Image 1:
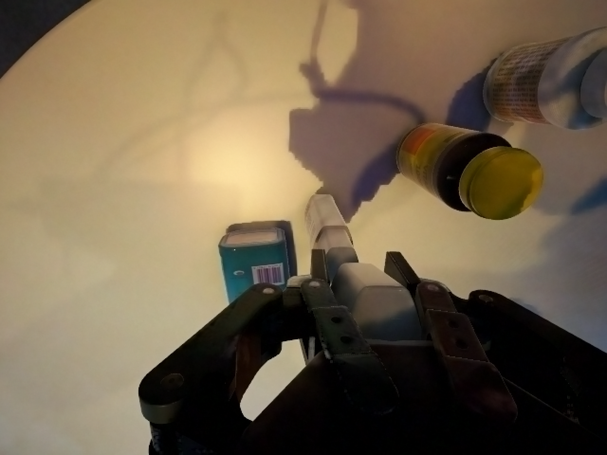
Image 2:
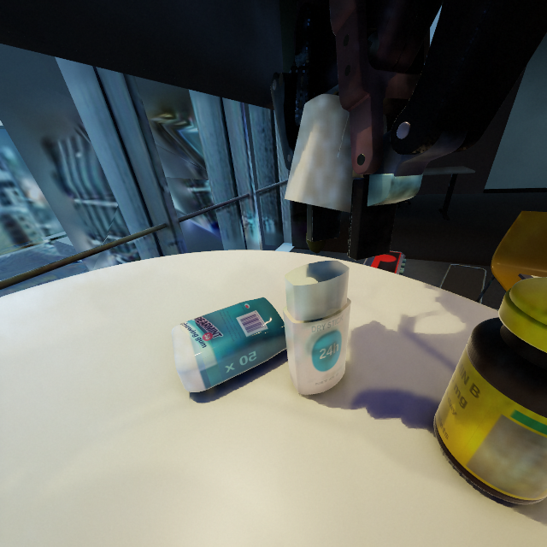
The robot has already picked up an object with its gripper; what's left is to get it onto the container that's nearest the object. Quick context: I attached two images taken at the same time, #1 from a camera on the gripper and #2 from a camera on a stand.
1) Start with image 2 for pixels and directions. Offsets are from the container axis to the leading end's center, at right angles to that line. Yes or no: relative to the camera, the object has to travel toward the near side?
Yes
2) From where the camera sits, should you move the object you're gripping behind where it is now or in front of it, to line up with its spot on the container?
In front
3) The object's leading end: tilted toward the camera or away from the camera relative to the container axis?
Toward
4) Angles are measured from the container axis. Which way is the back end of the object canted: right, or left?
It's canted right.
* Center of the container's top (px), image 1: (339, 275)
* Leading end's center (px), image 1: (355, 308)
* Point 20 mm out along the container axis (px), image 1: (345, 295)
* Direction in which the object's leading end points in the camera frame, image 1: [-0.05, -0.07, 1.00]
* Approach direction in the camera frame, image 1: [-0.06, -0.40, 0.91]
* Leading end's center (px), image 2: (326, 207)
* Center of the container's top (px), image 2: (317, 271)
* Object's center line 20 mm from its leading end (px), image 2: (337, 167)
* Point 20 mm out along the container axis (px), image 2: (316, 240)
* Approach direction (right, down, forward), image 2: [0.10, 0.87, 0.48]
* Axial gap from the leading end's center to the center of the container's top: 3.79 cm
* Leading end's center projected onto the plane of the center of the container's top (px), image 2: (325, 269)
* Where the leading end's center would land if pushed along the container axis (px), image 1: (342, 268)
